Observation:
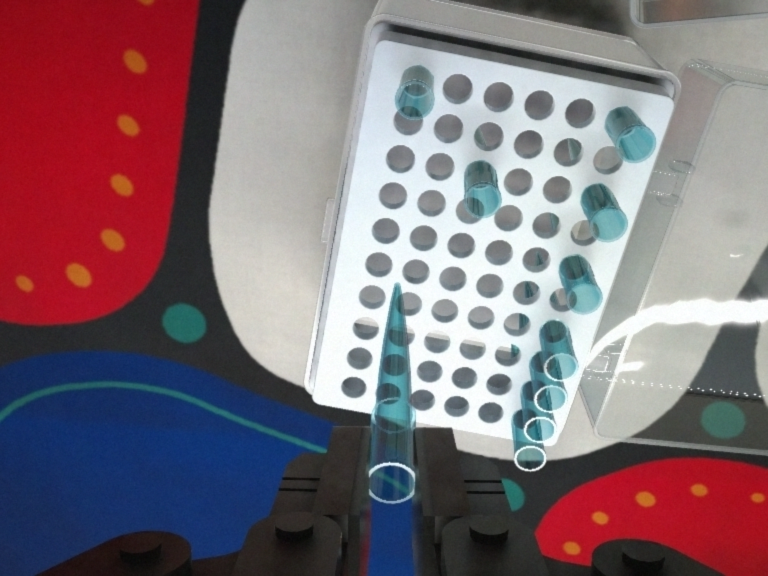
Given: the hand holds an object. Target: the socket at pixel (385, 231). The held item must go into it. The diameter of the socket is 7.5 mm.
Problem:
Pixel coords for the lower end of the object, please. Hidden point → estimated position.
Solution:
(397, 285)

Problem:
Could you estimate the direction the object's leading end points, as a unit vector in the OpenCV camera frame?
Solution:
[0.03, -0.47, 0.88]

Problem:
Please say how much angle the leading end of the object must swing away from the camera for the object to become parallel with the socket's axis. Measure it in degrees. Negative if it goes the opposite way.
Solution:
+1

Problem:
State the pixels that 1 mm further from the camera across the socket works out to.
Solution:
3.3

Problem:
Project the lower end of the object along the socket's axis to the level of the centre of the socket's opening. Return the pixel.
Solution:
(402, 230)

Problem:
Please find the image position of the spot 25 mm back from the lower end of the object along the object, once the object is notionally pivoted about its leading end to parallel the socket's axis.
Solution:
(392, 338)

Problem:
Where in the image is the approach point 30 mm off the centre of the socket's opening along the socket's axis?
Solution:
(379, 280)

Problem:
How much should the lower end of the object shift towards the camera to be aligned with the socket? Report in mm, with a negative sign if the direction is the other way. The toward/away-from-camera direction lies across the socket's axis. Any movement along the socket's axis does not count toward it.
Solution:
-0.5

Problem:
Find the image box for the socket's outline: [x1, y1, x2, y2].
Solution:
[372, 218, 399, 243]

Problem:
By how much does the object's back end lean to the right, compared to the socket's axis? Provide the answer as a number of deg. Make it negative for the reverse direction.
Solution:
+1

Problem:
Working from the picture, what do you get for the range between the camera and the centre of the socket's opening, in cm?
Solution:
24.0 cm
